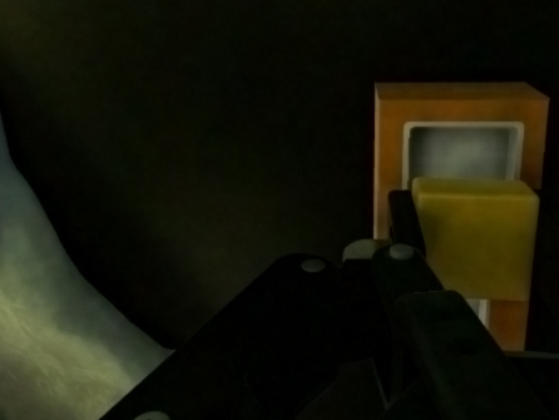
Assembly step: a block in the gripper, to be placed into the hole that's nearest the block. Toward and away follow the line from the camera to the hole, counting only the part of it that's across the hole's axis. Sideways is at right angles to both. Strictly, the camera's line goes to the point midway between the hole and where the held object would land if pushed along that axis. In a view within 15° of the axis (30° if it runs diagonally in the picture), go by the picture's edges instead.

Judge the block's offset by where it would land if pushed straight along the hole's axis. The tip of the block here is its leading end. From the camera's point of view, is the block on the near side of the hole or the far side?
The far side.

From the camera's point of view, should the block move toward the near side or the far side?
Toward the near side.

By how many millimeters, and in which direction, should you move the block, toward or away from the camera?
8 mm toward the camera

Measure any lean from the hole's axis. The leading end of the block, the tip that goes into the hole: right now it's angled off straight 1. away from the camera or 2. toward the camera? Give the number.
1

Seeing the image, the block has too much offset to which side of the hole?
The left

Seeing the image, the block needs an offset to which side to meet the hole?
The right

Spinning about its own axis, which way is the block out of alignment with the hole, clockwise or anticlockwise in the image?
It's out clockwise.
